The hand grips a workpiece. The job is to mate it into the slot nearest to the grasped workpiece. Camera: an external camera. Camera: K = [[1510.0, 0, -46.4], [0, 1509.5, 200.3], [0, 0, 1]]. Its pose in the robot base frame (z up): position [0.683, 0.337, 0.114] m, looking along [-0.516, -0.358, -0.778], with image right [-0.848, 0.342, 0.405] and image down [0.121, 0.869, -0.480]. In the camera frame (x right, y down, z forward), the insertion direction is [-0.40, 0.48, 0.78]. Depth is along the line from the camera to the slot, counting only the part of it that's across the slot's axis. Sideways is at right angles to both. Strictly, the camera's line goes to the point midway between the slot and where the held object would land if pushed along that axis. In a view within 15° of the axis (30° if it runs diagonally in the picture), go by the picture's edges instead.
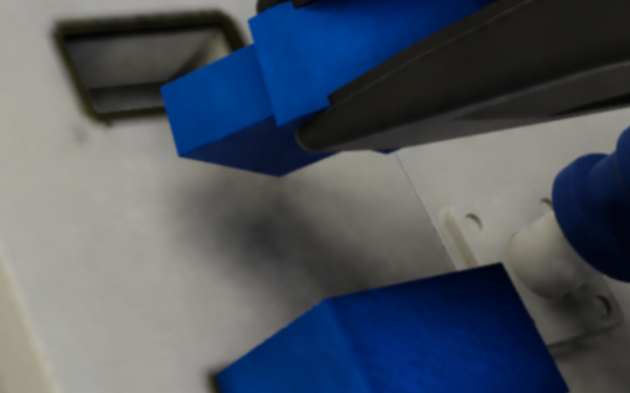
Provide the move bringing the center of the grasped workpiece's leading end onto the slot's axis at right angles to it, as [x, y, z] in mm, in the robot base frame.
[-4.7, -12.0, 0.0]
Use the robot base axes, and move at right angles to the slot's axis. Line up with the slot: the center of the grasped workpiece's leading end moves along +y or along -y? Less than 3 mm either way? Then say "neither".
-y
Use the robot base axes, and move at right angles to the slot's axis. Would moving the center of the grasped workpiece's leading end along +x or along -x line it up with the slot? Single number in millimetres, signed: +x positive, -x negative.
-4.7
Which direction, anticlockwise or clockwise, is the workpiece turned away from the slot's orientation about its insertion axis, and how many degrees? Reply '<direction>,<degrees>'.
clockwise,3
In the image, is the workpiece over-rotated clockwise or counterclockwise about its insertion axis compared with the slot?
clockwise
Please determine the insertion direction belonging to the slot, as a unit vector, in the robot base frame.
[0.00, 0.00, -1.00]
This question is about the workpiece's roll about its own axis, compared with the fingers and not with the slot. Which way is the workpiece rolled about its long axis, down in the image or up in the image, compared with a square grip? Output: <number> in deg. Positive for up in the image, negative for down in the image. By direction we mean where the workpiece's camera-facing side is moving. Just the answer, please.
1
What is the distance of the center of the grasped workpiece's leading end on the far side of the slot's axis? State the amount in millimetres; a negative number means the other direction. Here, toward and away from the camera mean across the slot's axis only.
-9.9
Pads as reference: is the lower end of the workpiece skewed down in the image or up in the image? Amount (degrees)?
0°
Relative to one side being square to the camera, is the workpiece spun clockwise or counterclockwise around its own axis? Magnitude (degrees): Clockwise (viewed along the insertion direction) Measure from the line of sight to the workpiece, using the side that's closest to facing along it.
clockwise, 18°
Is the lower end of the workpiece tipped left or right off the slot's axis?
left
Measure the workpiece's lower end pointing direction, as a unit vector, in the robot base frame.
[0.37, -0.16, -0.92]
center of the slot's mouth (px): (163, 65)
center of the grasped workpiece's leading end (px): (222, 134)
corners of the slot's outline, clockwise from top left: (62, 34), (224, 21), (260, 94), (96, 112)
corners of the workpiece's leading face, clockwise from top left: (157, 87), (261, 113), (280, 177), (177, 157)
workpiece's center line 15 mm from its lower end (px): (375, 65)
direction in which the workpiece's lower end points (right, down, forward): [-0.74, 0.35, 0.58]
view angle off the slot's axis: 48°
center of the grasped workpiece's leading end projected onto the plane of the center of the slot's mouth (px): (175, 178)
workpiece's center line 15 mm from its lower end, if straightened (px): (323, 38)
